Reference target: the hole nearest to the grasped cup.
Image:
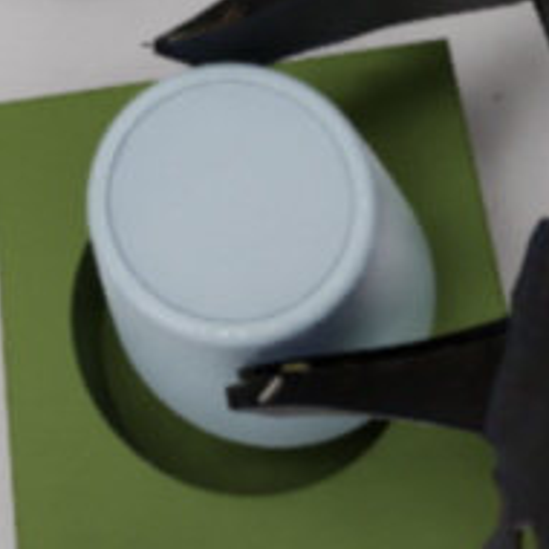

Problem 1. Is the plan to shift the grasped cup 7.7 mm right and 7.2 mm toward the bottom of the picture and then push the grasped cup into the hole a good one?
No. That move goes the wrong way. Move the grasped cup 7.7 mm left and 7.2 mm toward the bottom of the picture. Then slide it straight in.
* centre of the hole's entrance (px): (238, 314)
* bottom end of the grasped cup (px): (267, 280)
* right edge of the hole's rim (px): (416, 303)
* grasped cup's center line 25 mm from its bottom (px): (256, 258)
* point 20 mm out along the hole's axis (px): (226, 298)
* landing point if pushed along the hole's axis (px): (267, 281)
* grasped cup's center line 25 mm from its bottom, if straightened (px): (254, 258)
